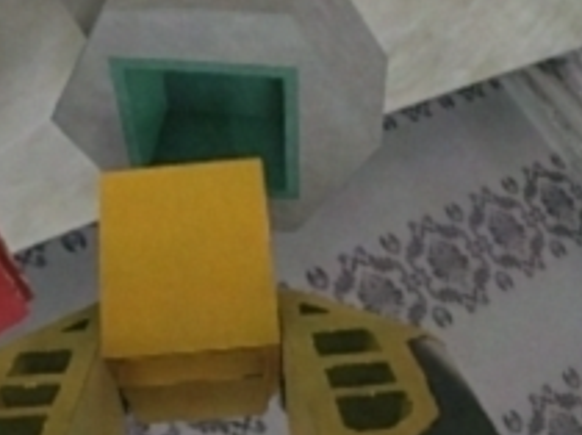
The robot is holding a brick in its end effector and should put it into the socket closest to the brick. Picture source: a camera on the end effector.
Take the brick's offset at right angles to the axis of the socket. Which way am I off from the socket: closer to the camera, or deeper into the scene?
Closer to the camera.
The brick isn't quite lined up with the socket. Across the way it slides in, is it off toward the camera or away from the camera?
toward
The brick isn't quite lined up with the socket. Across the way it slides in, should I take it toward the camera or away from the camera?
away
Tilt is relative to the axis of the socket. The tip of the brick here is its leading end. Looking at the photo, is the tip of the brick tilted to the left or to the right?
To the left.
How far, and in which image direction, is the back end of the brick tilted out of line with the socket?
17° to the right
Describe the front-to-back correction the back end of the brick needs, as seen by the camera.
Leaning toward the camera
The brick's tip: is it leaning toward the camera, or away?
toward
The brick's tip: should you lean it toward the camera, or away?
away
